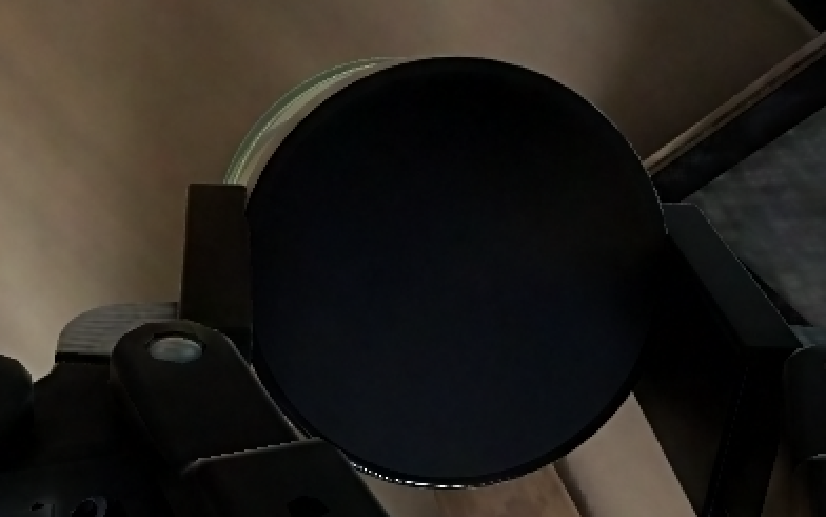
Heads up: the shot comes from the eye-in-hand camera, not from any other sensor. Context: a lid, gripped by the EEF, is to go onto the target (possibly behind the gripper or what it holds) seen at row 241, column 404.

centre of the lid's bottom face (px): [436, 263]
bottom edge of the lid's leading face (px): [432, 464]
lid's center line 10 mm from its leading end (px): [450, 275]
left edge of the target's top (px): [223, 241]
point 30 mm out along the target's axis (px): [444, 250]
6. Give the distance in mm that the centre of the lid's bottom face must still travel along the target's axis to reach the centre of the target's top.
Can't tell exactly when looking along the axis: roughly 0 to 12 mm. A side view would settle it.
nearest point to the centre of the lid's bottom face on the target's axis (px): [411, 242]
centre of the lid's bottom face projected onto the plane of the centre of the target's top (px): [428, 260]
